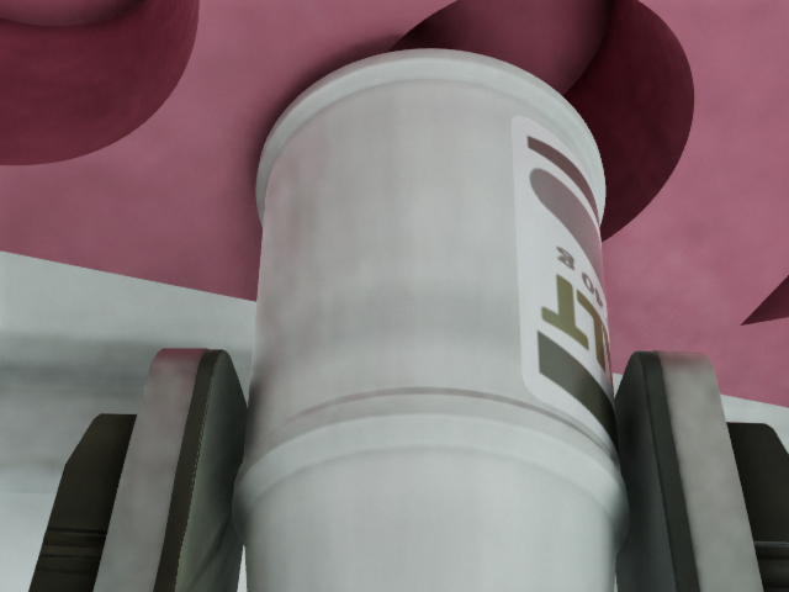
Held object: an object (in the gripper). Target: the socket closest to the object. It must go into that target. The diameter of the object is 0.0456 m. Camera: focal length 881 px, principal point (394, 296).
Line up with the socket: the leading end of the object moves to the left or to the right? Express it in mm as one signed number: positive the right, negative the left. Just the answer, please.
14

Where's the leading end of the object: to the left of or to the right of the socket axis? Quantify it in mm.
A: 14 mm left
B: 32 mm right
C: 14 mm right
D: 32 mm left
A

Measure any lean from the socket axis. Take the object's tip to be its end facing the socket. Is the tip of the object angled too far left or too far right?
Too far right
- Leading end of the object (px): (429, 198)
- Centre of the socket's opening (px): (519, 148)
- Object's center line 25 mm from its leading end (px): (426, 341)
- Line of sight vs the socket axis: 39.1 degrees
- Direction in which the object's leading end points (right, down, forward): [0.04, -0.72, 0.69]
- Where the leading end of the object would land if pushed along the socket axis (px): (423, 176)
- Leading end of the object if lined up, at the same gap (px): (527, 170)
